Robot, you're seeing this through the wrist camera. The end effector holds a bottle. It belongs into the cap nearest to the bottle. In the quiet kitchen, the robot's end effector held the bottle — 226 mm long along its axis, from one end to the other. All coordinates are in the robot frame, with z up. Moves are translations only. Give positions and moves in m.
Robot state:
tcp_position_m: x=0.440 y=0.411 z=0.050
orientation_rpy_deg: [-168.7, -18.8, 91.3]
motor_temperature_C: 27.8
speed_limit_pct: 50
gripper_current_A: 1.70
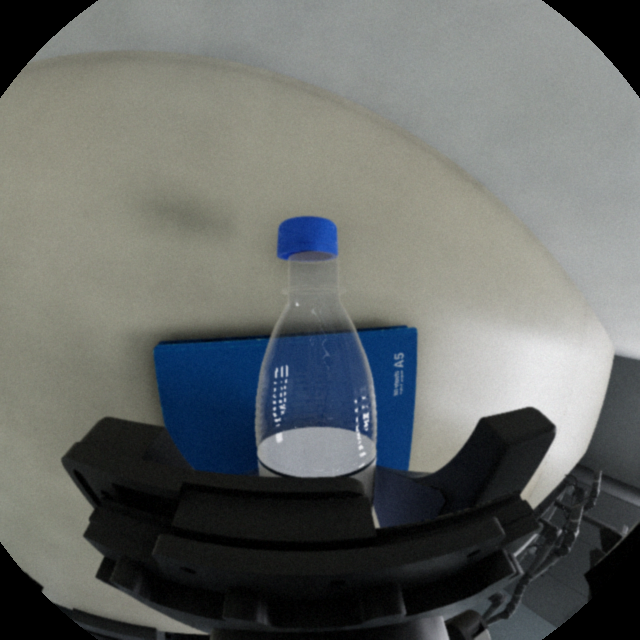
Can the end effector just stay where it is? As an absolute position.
x=0.440 y=0.411 z=0.050
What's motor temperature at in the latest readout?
27.8 C
